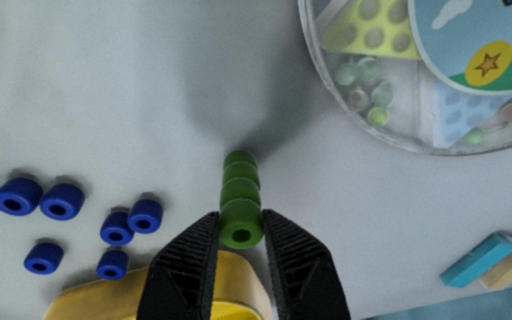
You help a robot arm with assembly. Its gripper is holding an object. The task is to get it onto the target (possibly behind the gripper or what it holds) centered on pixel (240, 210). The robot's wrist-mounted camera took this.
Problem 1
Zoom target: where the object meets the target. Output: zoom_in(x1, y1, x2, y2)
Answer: zoom_in(190, 170, 290, 270)
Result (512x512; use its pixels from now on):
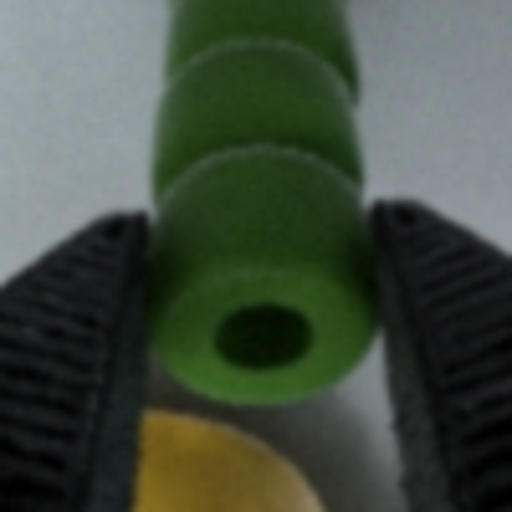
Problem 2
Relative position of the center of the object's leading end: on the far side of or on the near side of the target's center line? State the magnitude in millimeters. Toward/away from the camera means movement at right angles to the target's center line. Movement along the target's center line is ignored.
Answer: 0.2 mm to the near side
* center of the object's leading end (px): [260, 217]
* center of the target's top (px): [259, 209]
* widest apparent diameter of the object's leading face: 209 px
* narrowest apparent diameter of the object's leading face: 146 px
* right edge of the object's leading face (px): [365, 211]
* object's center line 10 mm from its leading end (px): [262, 278]
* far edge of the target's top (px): [263, 278]
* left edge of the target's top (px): [157, 217]
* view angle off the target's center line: 46°
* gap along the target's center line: 1.6 mm
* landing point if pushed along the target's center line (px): [260, 208]
